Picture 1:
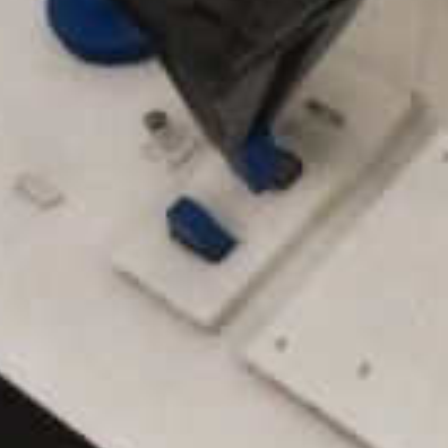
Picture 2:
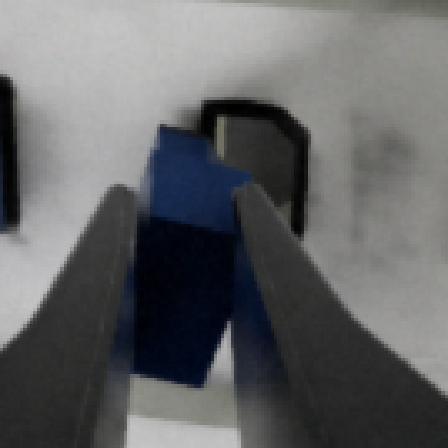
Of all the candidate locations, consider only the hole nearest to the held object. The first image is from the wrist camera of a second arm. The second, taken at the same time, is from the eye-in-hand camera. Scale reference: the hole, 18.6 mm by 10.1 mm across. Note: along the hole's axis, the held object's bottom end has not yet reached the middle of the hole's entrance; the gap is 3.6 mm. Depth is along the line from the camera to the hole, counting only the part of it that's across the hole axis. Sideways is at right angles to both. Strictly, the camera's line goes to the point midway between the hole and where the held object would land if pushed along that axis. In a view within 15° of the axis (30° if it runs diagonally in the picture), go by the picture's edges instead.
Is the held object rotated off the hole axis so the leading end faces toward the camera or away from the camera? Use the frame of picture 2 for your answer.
away
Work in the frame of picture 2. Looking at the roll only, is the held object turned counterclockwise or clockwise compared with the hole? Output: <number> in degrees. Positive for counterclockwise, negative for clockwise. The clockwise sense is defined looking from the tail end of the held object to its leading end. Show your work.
Across its leading end, its midline runs from (140, 183) to (210, 200)
Matched to the hole, that would run from (139, 191) to (211, 192)
So it's rolled about 15° clockwise
Answer: -15
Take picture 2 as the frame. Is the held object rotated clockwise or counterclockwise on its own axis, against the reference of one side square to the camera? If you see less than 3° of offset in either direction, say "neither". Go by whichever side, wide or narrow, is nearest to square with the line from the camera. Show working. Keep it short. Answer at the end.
Across its leading end, its midline runs from (140, 183) to (210, 200)
Square to the camera, that would run from (139, 192) to (211, 191)
So it's rolled about 17° clockwise
Answer: clockwise
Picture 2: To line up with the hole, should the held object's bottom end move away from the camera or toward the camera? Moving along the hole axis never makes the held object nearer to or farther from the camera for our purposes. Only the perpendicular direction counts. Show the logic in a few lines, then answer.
Picture 2: leading end at (175, 192), hole at (253, 184)
Picture 1: leading end at (253, 176), hole at (273, 164)
Let g be the gap along the axis, d the offset away from picture 2's camera, and s the offset to the right in picture 2
s ≈ -8.9 mm
In picture 2 it looks 3.5 mm out along the axis: 0.51 g + 0.86 d + 0.05 s = 3.5
In picture 1 it looks -1.0 mm out along the axis: 0.65 g - 0.74 d + 0.18 s = -1.0
Solving: g = 3.7 mm, d = 2.4 mm
Answer: toward
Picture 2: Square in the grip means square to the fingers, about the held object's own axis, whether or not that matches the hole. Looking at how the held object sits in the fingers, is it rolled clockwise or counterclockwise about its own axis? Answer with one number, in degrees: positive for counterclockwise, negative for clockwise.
-15
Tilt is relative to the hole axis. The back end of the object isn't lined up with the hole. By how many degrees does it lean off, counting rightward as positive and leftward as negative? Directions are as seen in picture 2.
+11°
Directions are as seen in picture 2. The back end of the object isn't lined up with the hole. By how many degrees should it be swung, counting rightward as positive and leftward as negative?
-11°
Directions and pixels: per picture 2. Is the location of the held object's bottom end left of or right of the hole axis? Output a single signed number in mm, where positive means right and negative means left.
-8.9
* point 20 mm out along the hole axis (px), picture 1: (256, 129)
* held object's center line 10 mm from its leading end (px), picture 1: (248, 155)
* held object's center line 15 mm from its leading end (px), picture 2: (177, 257)
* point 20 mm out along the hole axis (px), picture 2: (228, 271)
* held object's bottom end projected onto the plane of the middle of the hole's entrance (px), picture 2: (181, 178)
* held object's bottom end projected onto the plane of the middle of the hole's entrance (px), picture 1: (256, 182)
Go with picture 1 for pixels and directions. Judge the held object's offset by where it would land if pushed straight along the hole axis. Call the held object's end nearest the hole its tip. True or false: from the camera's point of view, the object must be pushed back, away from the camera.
True
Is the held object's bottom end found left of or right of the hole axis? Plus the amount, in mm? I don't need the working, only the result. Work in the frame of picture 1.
left, 8.1 mm
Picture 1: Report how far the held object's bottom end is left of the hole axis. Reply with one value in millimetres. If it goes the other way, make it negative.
+8.1
